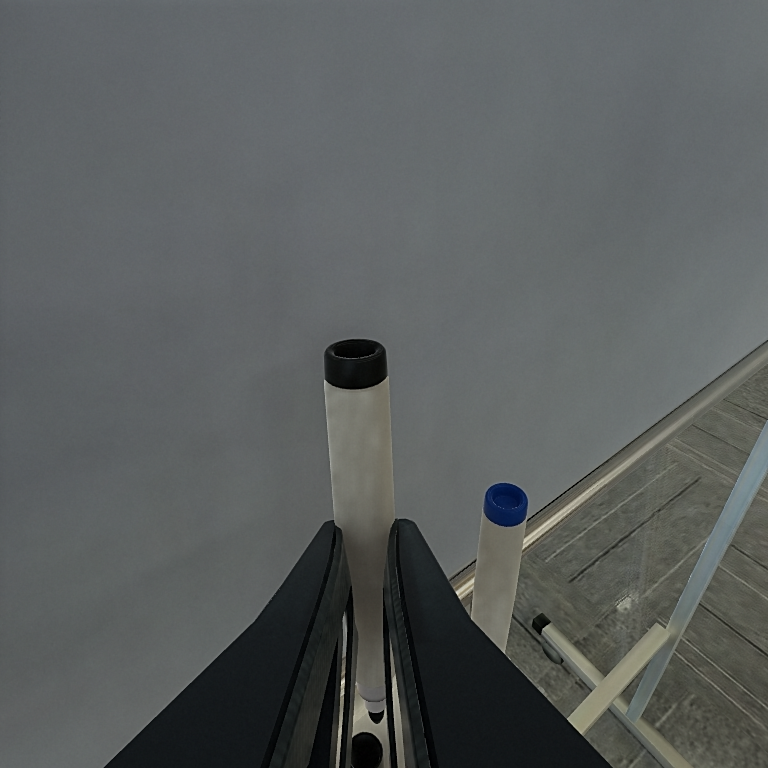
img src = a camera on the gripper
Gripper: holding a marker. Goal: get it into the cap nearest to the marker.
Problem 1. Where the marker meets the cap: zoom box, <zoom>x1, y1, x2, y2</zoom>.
<zoom>290, 568, 490, 768</zoom>
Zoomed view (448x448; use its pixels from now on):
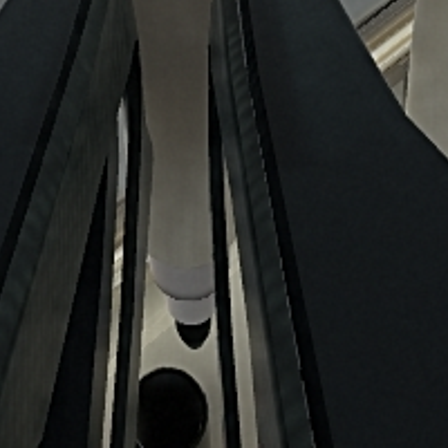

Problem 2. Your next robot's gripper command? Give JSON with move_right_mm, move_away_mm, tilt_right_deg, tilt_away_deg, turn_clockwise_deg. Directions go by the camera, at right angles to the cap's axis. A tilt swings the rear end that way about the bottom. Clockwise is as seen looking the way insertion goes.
{"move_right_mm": -4.1, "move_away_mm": 5.2, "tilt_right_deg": -1, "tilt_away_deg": -10, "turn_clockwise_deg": 0}

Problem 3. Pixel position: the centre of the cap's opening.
(166, 412)

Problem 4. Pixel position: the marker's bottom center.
(194, 343)

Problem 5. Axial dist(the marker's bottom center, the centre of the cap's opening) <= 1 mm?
No

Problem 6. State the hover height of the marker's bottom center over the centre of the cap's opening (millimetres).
31.6 mm
